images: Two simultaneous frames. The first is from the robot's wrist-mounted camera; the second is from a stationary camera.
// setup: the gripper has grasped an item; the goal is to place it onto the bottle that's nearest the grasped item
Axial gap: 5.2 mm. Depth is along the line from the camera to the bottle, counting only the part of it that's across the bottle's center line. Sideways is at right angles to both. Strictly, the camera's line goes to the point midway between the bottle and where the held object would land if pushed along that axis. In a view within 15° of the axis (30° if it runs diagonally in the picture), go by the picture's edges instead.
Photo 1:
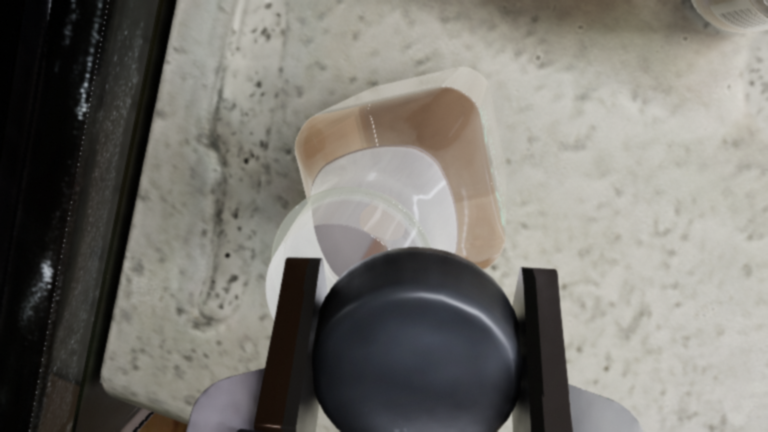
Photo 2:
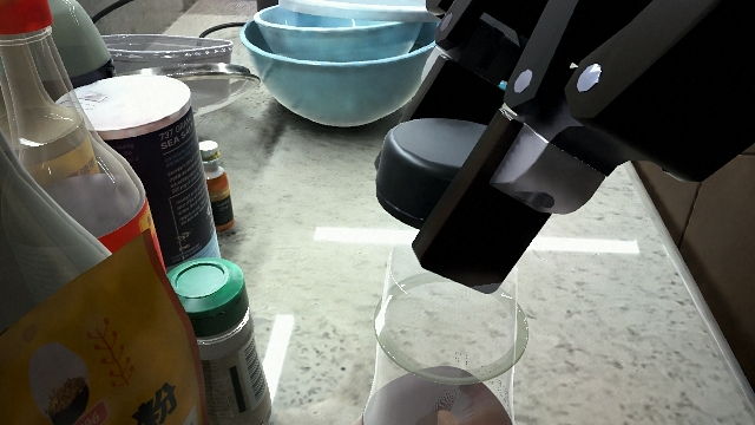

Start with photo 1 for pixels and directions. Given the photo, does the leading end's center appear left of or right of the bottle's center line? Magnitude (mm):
18.4 mm right

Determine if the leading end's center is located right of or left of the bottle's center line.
right
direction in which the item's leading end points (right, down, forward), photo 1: [0.07, -0.39, 0.92]

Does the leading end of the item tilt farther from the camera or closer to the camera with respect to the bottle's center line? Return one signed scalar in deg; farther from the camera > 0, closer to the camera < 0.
-6

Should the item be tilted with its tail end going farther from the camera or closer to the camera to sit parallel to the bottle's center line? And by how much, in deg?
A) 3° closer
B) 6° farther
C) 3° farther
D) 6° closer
D
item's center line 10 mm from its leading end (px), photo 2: x=458, y=165
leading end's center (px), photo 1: x=417, y=334
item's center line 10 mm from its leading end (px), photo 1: x=415, y=363
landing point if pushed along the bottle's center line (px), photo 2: x=450, y=218
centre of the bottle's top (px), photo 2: x=452, y=262
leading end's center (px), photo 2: x=451, y=201
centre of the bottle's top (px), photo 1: x=335, y=295

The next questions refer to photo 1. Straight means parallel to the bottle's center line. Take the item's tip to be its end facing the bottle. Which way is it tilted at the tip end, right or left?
left

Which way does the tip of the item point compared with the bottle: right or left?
Left
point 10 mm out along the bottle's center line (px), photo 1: x=324, y=313
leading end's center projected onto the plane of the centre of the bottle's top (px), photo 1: x=419, y=324
